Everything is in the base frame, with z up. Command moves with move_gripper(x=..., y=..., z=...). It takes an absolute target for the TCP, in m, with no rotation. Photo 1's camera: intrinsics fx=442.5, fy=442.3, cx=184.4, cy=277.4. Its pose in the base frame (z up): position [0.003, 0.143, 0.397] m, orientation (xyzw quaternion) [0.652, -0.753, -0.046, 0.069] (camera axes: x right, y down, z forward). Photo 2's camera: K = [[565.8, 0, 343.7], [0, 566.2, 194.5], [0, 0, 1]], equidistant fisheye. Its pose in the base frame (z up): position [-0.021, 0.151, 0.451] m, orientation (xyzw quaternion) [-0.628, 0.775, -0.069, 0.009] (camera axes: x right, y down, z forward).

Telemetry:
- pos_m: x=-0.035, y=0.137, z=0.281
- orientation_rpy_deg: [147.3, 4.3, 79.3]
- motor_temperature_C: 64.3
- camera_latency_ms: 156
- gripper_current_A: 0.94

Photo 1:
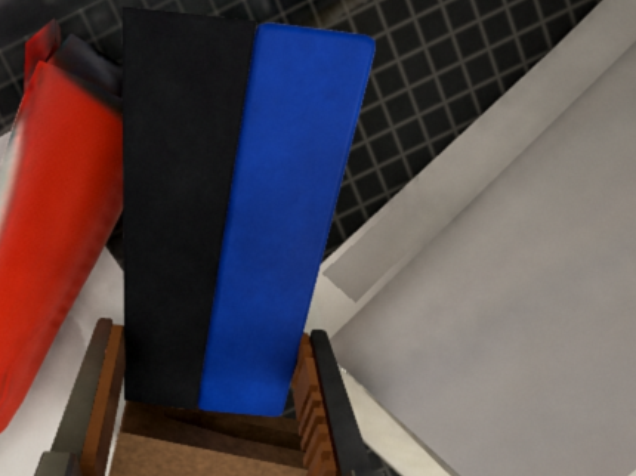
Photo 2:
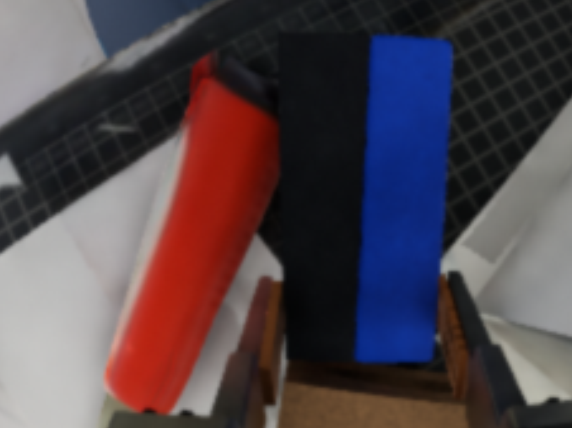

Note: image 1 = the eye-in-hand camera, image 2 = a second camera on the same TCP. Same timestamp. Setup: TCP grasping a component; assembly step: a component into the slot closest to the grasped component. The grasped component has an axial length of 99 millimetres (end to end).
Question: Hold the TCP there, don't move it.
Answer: move_gripper(x=-0.035, y=0.137, z=0.281)

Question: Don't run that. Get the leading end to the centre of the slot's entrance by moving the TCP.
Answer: move_gripper(x=-0.045, y=0.126, z=0.280)
